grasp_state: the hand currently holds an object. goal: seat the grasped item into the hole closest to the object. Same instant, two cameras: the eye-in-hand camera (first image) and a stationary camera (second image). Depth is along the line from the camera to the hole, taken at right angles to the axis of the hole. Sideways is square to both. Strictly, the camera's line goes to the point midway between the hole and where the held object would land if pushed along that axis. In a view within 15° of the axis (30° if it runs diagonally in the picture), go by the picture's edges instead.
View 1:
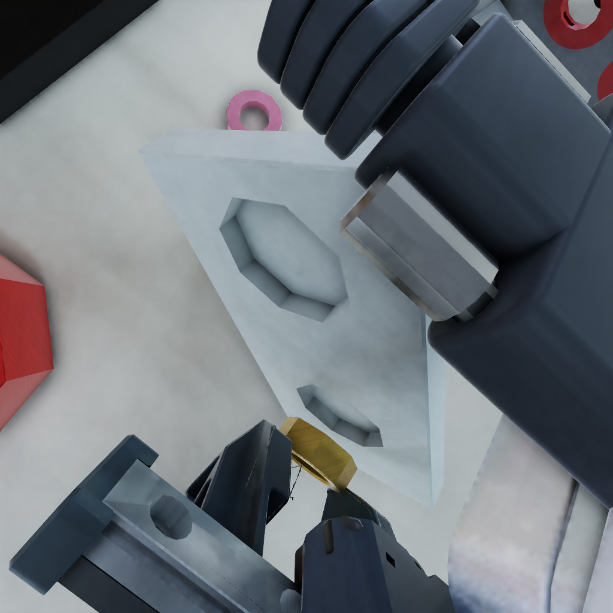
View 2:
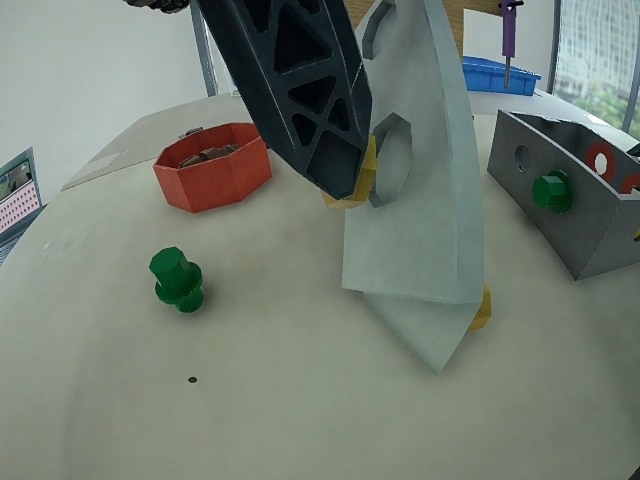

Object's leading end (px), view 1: (322, 441)
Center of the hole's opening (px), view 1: (338, 417)
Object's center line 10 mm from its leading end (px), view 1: (305, 466)
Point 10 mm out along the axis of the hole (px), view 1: (323, 441)
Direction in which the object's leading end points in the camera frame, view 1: [0.58, -0.71, 0.41]
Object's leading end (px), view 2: (358, 167)
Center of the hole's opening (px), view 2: (384, 159)
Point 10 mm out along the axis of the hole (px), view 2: (359, 153)
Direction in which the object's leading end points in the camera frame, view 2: [0.96, 0.03, 0.27]
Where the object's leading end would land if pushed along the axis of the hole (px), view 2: (381, 172)
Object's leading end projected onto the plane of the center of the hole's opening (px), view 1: (335, 420)

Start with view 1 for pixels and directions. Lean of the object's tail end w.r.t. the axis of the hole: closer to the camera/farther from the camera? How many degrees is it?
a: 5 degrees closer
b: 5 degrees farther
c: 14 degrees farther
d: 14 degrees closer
b

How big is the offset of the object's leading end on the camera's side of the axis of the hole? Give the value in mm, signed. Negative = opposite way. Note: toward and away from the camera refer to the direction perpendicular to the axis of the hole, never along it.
-4.5

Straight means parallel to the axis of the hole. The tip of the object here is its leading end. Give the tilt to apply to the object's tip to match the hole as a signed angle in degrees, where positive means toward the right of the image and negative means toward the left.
-2°

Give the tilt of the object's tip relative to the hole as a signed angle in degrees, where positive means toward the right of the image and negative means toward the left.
+2°

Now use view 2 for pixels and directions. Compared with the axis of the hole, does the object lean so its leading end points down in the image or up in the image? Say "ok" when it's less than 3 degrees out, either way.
Up

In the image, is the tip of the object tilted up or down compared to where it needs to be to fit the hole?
up
